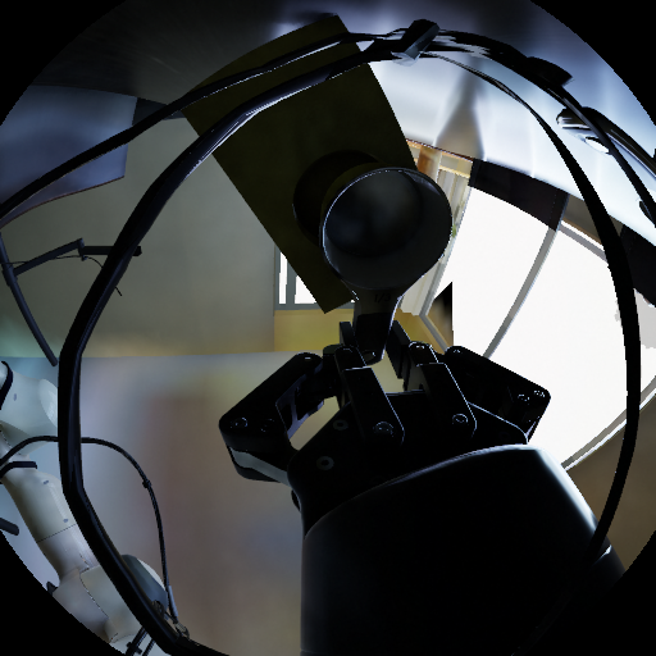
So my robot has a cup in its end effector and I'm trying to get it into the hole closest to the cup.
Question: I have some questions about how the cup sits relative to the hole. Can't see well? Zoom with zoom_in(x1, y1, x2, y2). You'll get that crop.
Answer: zoom_in(280, 80, 500, 300)
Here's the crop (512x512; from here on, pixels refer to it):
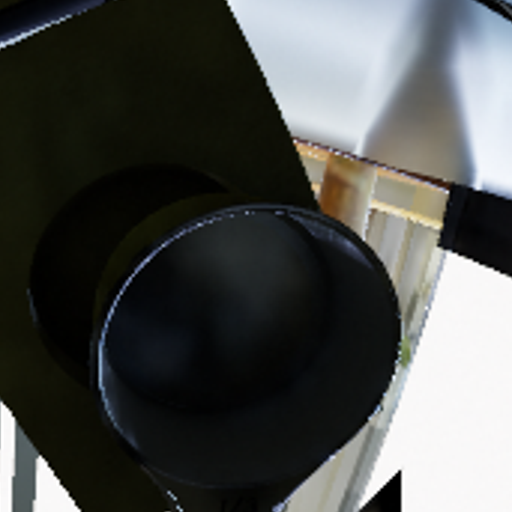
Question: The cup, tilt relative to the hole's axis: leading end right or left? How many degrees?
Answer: 0°
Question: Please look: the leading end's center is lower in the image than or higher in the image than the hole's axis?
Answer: lower
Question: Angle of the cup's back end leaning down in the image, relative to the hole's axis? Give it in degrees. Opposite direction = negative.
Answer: +5
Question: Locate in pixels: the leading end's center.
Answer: (218, 310)
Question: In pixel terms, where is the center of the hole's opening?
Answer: (161, 290)
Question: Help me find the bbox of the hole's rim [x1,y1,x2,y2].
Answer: [29, 163, 284, 405]
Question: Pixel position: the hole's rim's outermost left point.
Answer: (29, 295)
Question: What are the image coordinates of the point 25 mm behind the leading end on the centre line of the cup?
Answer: (252, 357)
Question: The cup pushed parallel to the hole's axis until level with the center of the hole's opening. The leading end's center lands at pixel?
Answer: (204, 297)
